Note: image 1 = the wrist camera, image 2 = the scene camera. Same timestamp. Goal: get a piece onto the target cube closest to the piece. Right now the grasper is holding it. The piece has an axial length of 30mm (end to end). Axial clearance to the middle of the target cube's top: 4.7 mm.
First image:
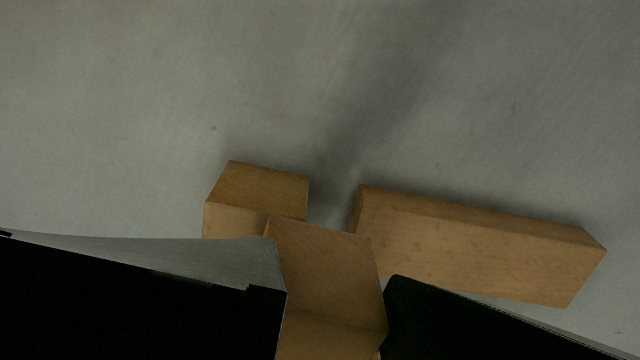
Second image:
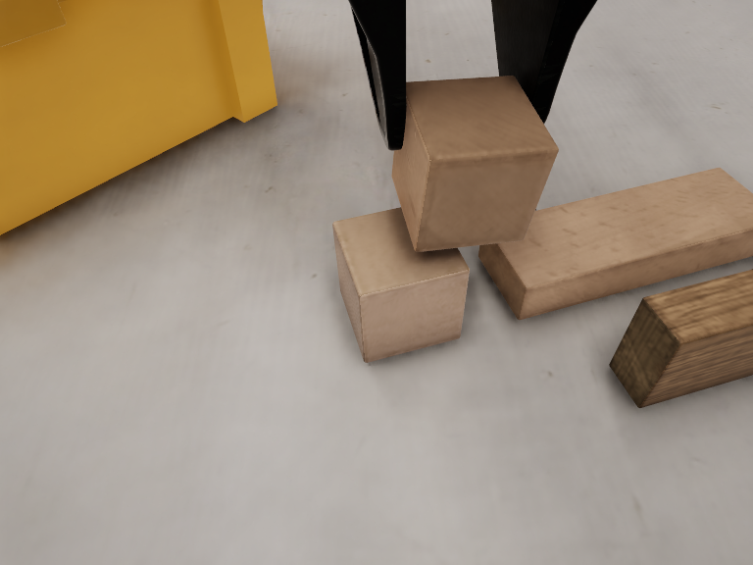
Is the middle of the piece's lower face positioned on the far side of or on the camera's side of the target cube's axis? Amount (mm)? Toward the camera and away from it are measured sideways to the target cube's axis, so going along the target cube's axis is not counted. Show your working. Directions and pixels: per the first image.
The first image: leading end at (306, 261), target cube at (249, 251)
The second image: leading end at (454, 207), target cube at (397, 243)
Let g be the gap along the axis, d the offset away from the first image's camera, and s the offset to the right in the first image
s ≈ 17.8 mm
In the first image it looks -1.3 mm out along the axis: 0.64 g + 0.76 d - 0.09 s = -1.3
In the second image it looks 9.7 mm out along the axis: 0.72 g - 0.65 d + 0.22 s = 9.7
Solving: g = 4.8 mm, d = -3.6 mm
So: Camera's side, 3.6 mm

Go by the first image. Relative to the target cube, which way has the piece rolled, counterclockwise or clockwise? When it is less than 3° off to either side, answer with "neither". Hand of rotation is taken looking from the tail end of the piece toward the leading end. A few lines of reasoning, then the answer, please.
Across its leading end, its midline runs from (257, 250) to (353, 271)
Matched to the target cube, that would run from (256, 254) to (354, 268)
So it's rolled about 5° clockwise
So: Clockwise

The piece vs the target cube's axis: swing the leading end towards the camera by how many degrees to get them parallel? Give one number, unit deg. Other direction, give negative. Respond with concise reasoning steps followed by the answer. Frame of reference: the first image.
Leading end at (306, 261)
30 mm back along its center line: (305, 358)
If it were straight, that would be at (300, 350)
The difference has a component of 8.7 px away from the camera
At about 2.98 px/mm, that's 8.7 / 2.98 = 2.9 mm
Its tail end leans asin(2.9 / 30) = 6° that way, so its leading end points towards the camera
So: -6

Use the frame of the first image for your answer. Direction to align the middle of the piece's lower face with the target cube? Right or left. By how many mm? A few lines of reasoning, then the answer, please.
Leading end at (306, 261), target cube at (249, 251)
Gap along the axis ≈ 4.7 mm
Pushed straight on, it lands at (307, 251)
Its miss has a component of 57.6 px right
Scale that way ≈ 3.25 px/mm
Offset = 57.6 / 3.25 = 17.7 mm
So: Left, 17.7 mm
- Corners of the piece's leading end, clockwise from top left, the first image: (269, 212), (372, 236), (337, 301), (247, 284)
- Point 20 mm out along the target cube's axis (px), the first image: (234, 299)
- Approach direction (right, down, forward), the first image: [0.02, -0.46, 0.89]
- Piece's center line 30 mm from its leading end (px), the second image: (476, 113)
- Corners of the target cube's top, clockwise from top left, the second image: (330, 220), (431, 198), (471, 269), (358, 296)
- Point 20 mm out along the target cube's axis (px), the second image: (397, 183)
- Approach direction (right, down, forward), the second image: [0.03, 0.67, 0.74]
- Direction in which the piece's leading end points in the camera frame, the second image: [-0.05, 0.61, 0.79]
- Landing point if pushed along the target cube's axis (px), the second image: (453, 220)

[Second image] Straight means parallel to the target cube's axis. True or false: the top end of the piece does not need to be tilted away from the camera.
False
